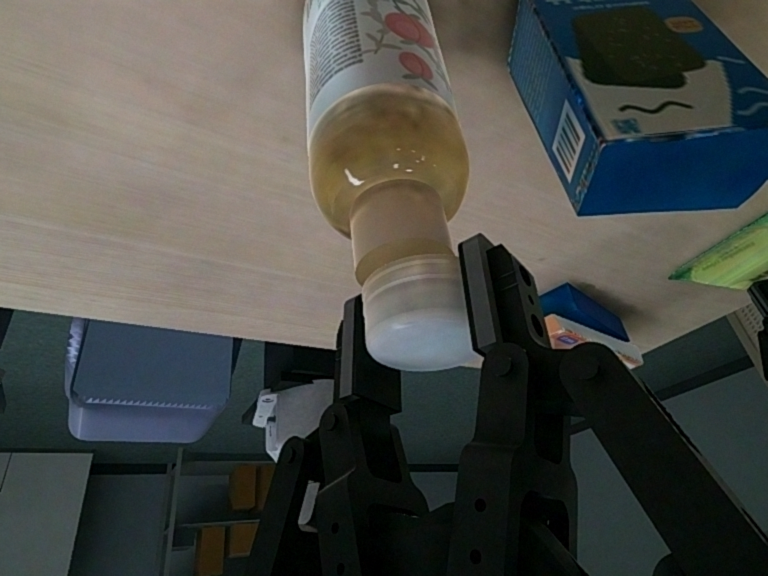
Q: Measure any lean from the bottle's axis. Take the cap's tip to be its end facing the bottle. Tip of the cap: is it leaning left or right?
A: Right.

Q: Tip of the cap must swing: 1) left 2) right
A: 1

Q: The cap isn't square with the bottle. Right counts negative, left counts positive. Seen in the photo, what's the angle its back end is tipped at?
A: 4°

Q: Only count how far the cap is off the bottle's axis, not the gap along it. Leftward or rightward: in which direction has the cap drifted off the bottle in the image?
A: Rightward

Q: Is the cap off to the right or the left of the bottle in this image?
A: The right

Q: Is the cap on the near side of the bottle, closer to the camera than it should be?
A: Yes

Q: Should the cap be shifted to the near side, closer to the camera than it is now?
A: No

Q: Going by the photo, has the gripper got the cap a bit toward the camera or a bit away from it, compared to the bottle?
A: A bit toward the camera, 3.3 mm.
